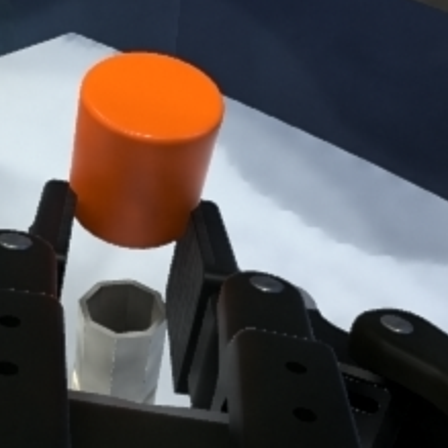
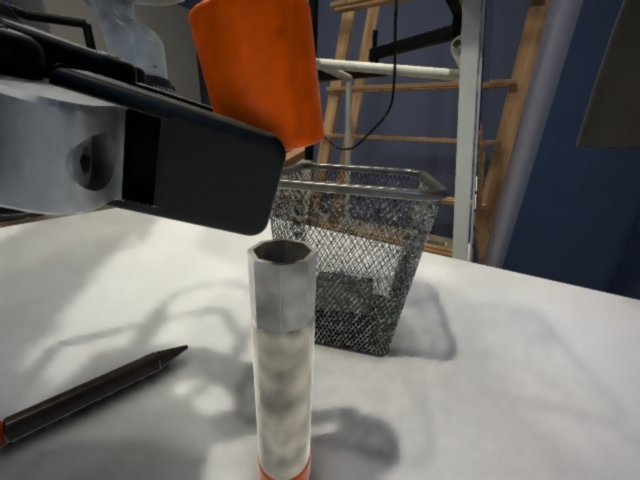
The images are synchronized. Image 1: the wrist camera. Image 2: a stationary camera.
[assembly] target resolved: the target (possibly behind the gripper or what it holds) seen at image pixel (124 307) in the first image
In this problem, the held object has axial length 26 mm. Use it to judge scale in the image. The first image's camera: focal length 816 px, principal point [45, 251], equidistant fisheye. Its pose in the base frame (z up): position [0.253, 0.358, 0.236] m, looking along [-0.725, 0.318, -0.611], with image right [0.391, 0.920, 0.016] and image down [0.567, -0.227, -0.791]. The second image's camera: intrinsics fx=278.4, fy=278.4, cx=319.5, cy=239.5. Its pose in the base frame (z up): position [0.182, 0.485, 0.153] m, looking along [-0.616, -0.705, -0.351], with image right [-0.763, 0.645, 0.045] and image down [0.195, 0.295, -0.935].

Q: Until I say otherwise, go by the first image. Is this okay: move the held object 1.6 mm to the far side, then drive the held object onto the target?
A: No. Swing the held object's top 4.3° left and 10.6° to the far side, pivoting on its lower end. Then make that move, and slide it straight on.

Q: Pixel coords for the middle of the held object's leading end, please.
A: [131, 203]

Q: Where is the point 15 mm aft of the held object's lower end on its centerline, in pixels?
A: [143, 143]

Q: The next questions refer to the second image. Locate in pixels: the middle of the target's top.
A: [282, 250]

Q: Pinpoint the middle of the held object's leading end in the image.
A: [275, 146]

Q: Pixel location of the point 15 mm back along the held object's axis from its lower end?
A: [262, 75]

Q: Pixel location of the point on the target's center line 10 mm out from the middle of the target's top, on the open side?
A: [282, 215]

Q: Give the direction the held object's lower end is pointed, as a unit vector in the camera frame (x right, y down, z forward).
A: [0.12, 0.89, 0.44]

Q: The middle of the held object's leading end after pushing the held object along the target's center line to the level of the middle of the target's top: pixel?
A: [276, 249]

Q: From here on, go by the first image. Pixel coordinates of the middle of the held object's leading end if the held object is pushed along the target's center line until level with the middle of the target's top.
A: [121, 312]
